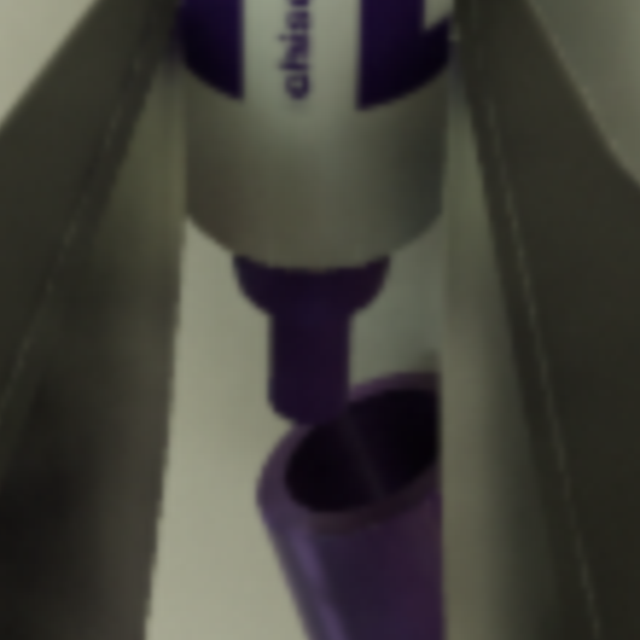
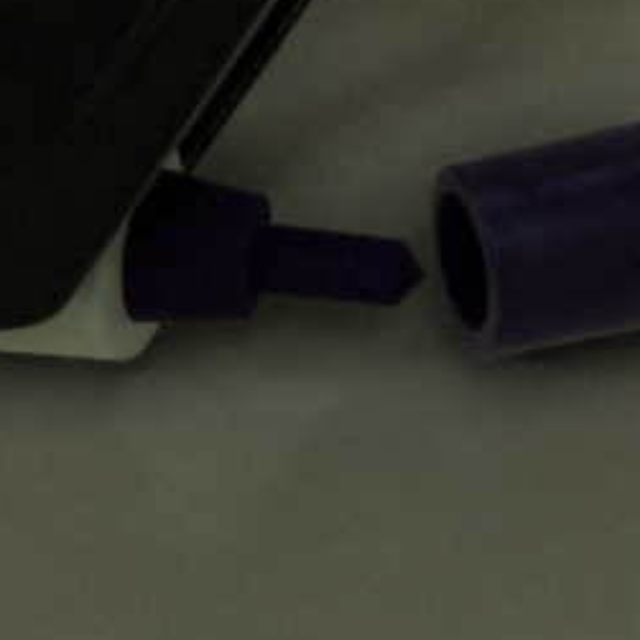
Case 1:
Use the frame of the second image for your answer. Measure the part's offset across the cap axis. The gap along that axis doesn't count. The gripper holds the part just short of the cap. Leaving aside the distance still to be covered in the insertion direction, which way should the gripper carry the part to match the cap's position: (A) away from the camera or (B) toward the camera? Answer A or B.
A
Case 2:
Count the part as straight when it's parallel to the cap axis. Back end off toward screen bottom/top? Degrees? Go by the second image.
Toward screen top, 19°
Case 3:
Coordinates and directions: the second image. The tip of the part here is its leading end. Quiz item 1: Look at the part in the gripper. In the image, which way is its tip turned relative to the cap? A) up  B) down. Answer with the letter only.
B
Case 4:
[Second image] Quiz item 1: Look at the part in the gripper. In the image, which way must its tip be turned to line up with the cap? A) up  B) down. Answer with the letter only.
A
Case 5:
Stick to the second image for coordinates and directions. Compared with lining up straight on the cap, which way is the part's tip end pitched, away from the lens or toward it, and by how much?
Toward the lens, 17°
